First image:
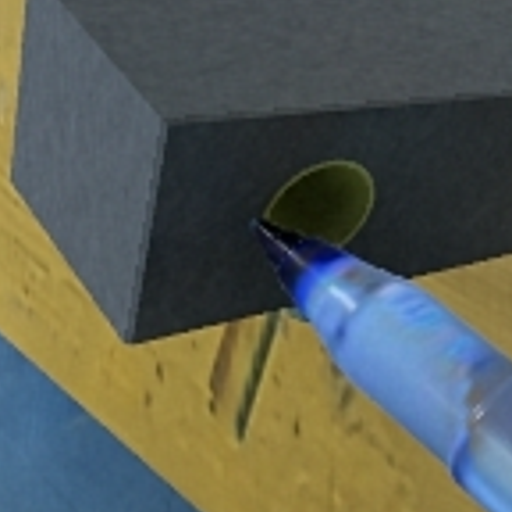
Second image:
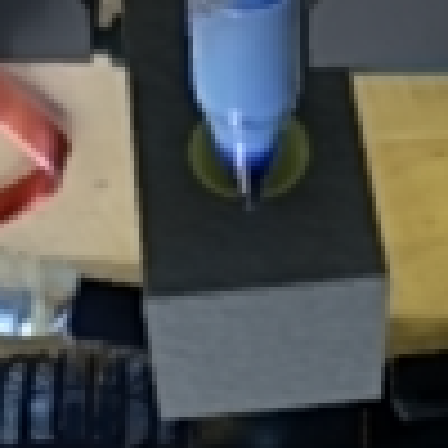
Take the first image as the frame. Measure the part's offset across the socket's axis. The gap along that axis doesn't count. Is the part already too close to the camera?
Yes
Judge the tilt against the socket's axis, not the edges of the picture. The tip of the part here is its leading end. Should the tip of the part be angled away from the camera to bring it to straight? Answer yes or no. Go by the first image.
yes
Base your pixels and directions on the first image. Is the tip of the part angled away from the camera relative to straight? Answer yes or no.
no
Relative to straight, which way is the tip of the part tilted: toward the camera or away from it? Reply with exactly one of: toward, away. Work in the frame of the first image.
toward
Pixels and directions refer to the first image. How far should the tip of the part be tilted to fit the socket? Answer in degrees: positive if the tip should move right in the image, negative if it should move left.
+7°
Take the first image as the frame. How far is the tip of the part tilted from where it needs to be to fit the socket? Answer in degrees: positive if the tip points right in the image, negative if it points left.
-7°
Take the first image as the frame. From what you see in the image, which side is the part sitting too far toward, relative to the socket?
The left
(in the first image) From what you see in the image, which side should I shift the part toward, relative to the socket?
The right
